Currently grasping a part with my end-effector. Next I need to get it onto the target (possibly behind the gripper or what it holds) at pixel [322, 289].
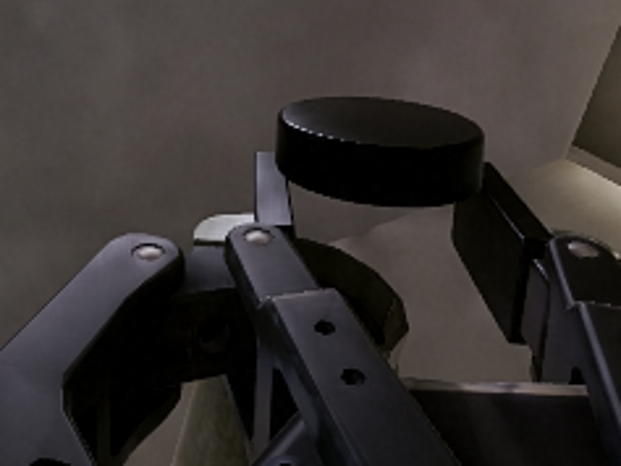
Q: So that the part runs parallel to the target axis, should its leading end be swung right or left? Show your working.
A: Leading end at [375, 170]
10 mm back along its center line: [377, 126]
If it were straight, that would be at [388, 130]
The difference has a component of 11.4 px left
At about 4.64 px/mm, that's 11.4 / 4.64 = 2.5 mm
Its rear end leans asin(2.5 / 10) = 14° that way, so its leading end points right
=> left

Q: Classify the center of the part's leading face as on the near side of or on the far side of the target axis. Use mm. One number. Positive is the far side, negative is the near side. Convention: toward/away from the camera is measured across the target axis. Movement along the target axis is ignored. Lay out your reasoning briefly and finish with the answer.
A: Leading end at [375, 170], target at [322, 289]
Gap along the axis ≈ 27.1 mm
Pushed straight on, it lands at [340, 272]
Its miss has a component of 22.7 px to the far side
Scale that way ≈ 2.38 px/mm
Offset = 22.7 / 2.38 = 9.5 mm
=> 9.5

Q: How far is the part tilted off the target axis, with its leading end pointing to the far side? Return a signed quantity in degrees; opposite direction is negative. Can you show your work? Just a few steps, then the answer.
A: If it were straight, the part would be seen about 68° from end-on
It's seen about 72° from end-on
Its rear end leans 72 - 68 = 4° to the far side, so its leading end points to the near side
=> -4
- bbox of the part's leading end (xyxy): [275, 141, 481, 208]
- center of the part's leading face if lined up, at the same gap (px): [357, 181]
